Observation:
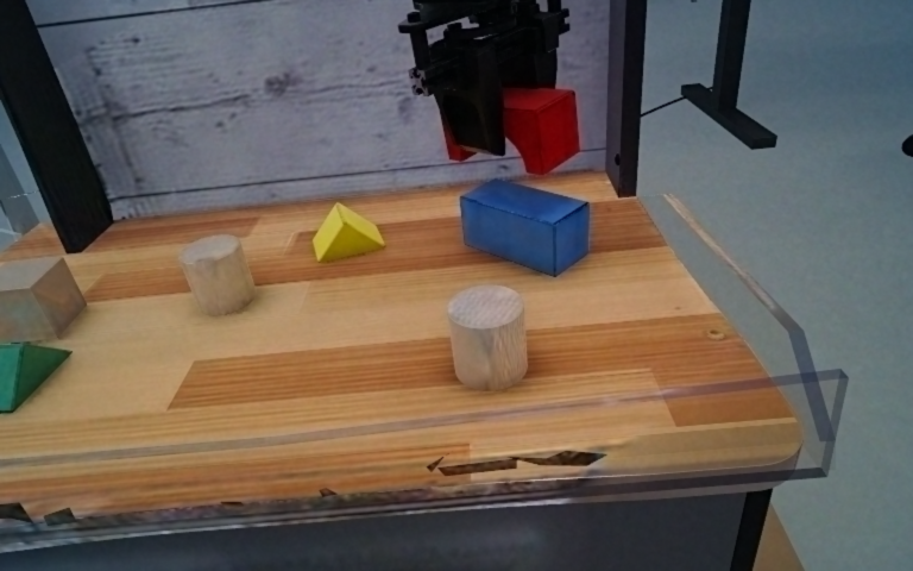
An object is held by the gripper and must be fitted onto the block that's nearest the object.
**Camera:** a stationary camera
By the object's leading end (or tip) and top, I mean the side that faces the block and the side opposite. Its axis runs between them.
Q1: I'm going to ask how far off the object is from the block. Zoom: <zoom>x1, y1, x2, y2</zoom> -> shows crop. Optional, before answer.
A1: <zoom>410, 20, 670, 280</zoom>
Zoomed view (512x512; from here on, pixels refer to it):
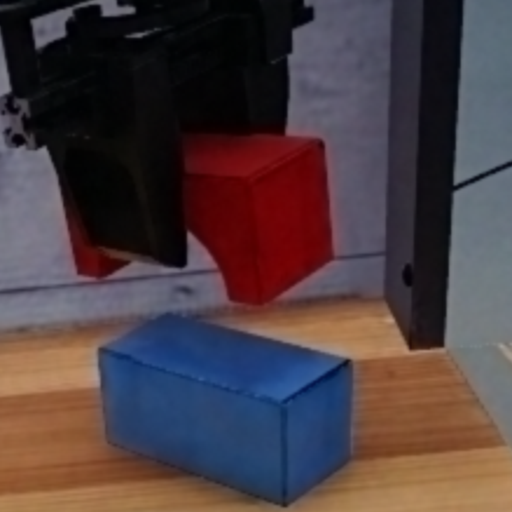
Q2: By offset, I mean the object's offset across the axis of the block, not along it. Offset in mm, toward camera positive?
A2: -9 mm
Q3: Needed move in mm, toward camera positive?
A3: 9 mm
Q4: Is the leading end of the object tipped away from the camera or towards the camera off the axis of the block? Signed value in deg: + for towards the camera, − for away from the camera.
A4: -1
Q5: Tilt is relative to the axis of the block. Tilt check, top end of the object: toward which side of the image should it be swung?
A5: Right
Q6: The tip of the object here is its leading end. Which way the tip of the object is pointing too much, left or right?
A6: It points too much to the right.
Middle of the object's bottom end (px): (200, 267)
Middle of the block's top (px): (220, 352)
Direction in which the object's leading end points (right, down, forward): [0.19, 0.83, 0.53]
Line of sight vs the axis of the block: 66 degrees
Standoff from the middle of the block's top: 19 mm
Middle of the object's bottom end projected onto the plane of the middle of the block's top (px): (204, 340)
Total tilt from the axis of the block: 5 degrees
